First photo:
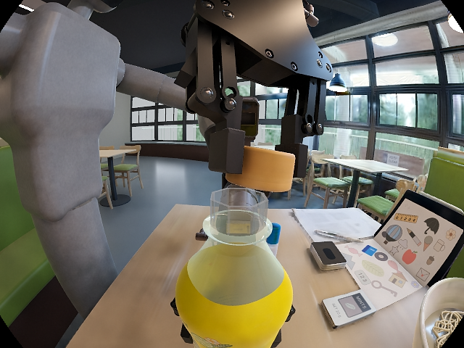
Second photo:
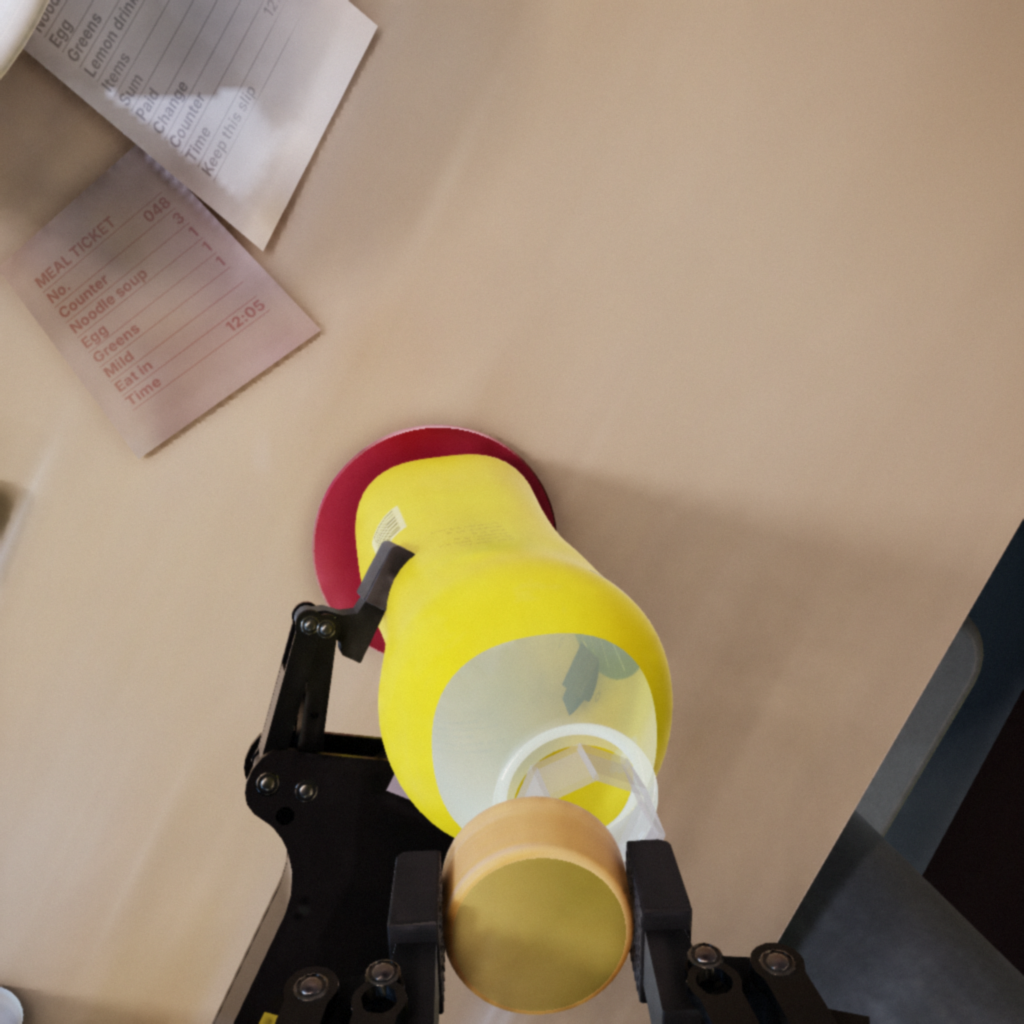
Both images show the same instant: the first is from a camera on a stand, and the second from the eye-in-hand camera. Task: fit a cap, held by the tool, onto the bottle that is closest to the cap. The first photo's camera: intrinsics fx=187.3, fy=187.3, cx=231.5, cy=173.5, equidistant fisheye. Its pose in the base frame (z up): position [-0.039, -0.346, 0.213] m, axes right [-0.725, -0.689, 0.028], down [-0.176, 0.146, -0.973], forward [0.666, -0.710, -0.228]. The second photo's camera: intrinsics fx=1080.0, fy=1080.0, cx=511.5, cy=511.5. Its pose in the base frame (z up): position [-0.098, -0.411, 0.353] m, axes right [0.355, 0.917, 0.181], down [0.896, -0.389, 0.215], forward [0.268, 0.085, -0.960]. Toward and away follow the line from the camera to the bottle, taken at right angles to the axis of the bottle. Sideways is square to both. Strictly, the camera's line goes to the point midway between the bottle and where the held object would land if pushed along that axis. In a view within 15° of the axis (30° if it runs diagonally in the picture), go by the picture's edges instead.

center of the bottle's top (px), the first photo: [238, 196]
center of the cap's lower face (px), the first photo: [257, 183]
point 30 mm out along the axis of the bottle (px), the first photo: [241, 125]
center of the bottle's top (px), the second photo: [595, 841]
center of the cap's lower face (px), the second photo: [533, 877]
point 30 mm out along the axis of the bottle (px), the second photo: [645, 942]
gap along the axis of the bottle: 3.8 mm
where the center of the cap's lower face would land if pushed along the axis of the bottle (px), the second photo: [528, 866]
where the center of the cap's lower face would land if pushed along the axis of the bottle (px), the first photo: [257, 190]

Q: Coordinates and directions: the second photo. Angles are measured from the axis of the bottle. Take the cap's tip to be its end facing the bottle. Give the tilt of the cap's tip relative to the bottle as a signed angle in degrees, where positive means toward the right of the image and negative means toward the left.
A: +8°

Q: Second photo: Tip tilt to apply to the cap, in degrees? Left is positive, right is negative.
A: +8°

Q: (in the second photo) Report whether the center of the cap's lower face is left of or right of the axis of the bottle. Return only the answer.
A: left

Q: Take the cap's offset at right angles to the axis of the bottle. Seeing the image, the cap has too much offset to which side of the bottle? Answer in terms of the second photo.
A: The left

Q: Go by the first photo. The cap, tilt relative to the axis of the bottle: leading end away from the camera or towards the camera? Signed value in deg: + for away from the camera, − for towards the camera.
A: -5

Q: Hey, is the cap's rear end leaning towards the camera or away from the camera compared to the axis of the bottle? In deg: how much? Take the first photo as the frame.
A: away, 5°
